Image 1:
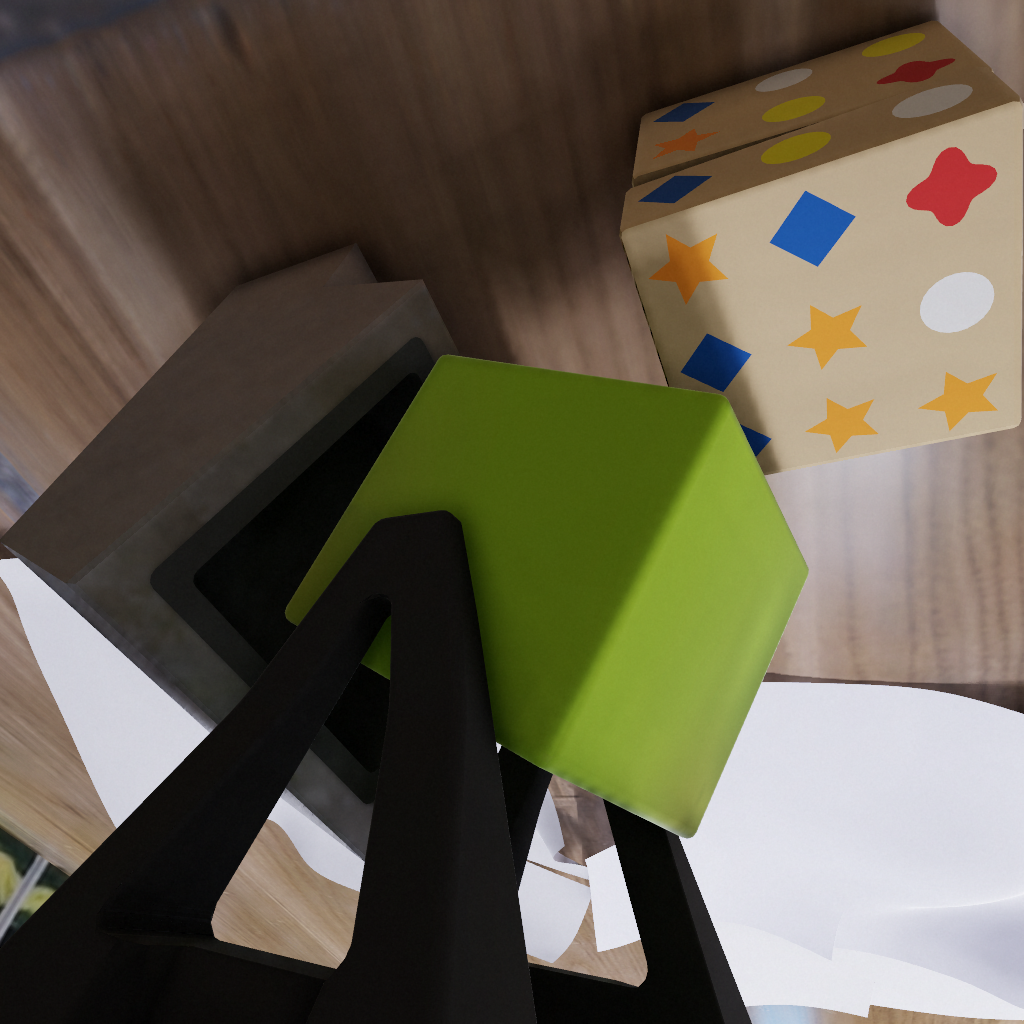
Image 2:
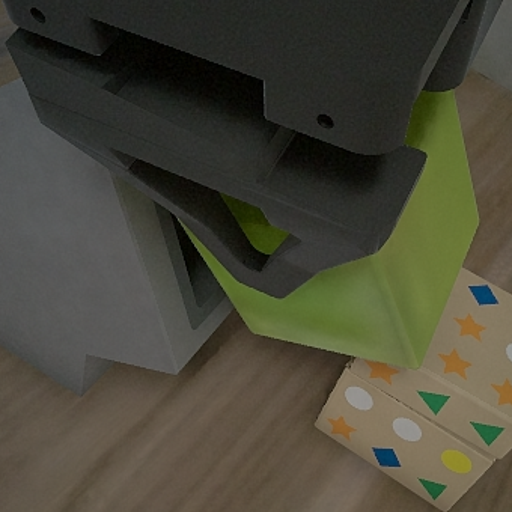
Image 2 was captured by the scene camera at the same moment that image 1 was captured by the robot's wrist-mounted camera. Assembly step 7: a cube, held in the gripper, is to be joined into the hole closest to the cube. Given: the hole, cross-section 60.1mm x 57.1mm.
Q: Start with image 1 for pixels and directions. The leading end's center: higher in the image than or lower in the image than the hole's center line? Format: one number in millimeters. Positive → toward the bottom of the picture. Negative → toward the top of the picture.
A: -9.0

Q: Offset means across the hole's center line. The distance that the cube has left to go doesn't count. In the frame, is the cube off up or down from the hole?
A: up

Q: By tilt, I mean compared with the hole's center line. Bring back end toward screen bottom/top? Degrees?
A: Toward screen top, 4.0°

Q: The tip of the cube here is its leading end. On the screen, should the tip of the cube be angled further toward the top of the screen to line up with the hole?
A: No

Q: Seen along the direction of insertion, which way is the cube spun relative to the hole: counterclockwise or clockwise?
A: It's spun counterclockwise.

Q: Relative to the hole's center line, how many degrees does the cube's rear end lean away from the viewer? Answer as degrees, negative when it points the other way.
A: 2.9

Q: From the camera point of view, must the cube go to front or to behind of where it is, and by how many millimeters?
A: To front, 5.4 mm

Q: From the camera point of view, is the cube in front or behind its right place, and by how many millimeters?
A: Behind, 5.4 mm

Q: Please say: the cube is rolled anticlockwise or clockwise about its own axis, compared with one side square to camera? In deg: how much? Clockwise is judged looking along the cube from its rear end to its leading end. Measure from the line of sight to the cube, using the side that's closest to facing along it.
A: clockwise, 12.4°
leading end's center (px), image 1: (452, 547)
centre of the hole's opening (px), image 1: (392, 577)
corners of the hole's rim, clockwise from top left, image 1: (188, 578), (414, 368), (528, 576), (372, 776)
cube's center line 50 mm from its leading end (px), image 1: (671, 631)
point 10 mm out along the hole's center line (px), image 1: (425, 588)
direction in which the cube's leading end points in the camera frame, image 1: [-0.74, -0.23, 0.63]
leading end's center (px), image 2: (260, 209)
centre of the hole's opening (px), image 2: (230, 176)
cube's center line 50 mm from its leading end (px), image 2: (412, 226)
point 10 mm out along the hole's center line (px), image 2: (259, 178)
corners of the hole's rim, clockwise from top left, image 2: (145, 125), (260, 50), (289, 211), (198, 310)
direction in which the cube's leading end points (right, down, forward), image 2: [-0.86, -0.14, 0.49]
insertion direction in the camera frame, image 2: [-0.90, -0.13, 0.42]
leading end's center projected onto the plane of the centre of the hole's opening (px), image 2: (237, 206)
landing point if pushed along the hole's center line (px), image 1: (425, 540)
